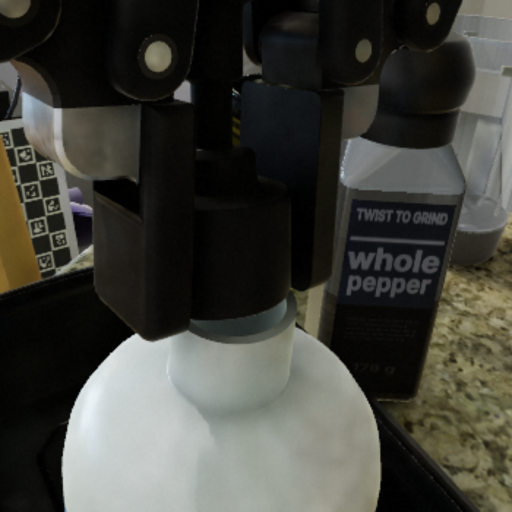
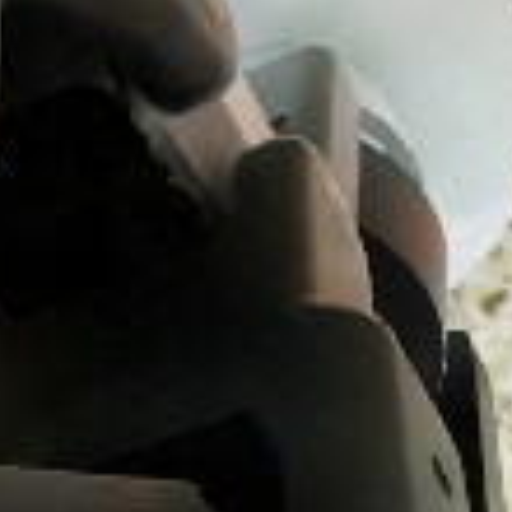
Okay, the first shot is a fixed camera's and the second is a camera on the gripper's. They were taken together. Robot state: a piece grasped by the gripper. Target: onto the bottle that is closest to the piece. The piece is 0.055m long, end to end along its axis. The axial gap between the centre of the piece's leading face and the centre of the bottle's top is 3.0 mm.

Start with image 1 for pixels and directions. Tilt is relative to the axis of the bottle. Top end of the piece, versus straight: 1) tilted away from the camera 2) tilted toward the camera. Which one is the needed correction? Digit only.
2

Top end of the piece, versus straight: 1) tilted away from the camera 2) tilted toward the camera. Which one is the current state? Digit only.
1

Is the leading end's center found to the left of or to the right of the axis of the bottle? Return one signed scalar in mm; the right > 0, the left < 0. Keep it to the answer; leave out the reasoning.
-3.6

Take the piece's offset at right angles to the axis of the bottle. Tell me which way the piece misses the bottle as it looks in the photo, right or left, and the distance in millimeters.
Left, 3.6 millimeters

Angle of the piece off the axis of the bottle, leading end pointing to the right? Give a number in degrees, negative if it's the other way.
4

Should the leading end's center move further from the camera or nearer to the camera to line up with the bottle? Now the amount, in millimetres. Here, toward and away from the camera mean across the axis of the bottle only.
0.4 mm further
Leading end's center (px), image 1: (215, 287)
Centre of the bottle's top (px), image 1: (234, 300)
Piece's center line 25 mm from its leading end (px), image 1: (213, 155)
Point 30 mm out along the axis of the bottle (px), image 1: (243, 153)
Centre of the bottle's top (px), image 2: (301, 212)
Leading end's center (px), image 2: (302, 259)
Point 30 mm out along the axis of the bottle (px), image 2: (343, 357)
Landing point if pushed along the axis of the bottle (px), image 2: (298, 246)
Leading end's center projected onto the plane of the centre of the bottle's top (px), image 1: (215, 300)

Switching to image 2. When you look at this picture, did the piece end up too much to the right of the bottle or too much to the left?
left

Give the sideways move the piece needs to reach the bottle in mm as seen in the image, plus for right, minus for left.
+1.2 mm
